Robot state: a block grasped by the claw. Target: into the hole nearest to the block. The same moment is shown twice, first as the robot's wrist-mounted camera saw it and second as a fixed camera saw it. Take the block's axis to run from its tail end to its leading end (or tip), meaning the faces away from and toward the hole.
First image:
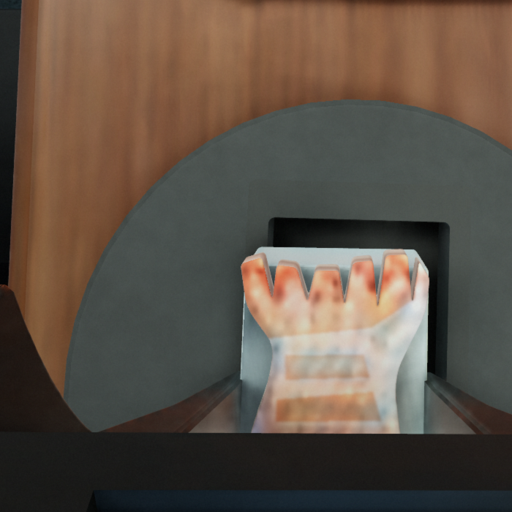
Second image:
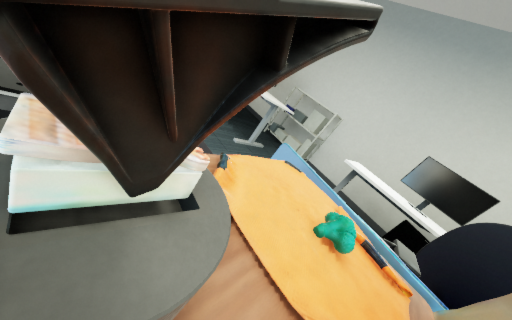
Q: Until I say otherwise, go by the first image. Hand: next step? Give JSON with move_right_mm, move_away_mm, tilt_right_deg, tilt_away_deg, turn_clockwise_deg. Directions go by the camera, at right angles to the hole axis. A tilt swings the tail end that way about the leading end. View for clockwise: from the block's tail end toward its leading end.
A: {"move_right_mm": 4.8, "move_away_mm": -2.9, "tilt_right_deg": 0, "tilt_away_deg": 0, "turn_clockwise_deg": 1}
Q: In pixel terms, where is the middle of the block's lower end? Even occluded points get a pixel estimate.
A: (332, 401)
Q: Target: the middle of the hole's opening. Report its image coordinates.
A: (353, 384)
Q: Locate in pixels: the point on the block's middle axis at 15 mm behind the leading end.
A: (332, 430)
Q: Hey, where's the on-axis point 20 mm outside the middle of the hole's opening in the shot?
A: (356, 421)
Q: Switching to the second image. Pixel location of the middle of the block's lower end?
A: (117, 177)
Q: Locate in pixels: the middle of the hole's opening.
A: (126, 185)
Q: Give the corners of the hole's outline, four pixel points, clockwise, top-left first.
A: (21, 152), (178, 164), (200, 209), (5, 235)
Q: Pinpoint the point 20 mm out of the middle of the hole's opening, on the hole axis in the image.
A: (137, 157)
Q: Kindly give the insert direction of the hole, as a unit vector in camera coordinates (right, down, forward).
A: [-0.55, 0.75, 0.37]
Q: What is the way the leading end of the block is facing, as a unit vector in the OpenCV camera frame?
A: [-0.54, 0.75, 0.37]
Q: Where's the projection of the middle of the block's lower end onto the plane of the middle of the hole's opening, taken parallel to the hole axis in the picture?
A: (117, 179)
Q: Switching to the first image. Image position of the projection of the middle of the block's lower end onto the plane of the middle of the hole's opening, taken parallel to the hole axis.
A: (332, 399)
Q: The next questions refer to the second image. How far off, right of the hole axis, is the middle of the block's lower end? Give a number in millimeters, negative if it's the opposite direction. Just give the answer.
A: -4.7
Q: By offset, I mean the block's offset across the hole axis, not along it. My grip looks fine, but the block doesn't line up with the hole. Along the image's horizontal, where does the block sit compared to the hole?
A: To the left of it.
